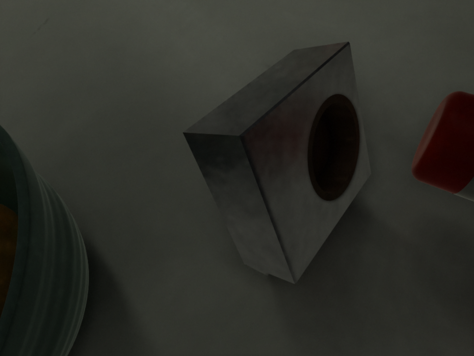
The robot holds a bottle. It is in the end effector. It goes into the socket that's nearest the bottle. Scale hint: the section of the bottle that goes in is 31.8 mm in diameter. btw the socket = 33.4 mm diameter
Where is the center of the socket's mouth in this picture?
[336, 148]

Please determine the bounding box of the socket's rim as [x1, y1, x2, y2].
[312, 102, 356, 193]

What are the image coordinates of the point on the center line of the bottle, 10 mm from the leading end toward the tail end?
[459, 144]

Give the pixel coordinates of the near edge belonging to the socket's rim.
[312, 148]

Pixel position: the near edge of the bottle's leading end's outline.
[432, 138]

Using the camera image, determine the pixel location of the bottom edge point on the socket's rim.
[332, 193]

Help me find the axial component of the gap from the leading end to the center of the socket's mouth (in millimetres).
26.7 mm

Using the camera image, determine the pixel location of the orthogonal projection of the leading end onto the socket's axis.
[413, 154]

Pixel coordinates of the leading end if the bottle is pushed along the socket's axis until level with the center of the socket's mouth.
[353, 131]

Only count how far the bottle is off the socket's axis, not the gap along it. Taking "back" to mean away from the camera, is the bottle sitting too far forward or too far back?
too far back

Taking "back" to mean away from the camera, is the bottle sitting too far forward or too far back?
too far back

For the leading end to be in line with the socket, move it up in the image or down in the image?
Down

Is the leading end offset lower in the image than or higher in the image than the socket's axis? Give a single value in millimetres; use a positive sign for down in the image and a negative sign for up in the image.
-6.8

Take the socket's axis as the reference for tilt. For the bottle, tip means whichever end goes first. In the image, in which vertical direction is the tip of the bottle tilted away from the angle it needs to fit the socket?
Up

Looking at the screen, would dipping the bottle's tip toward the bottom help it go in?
Yes

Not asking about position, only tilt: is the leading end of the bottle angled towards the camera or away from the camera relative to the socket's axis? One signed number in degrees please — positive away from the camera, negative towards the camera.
-22
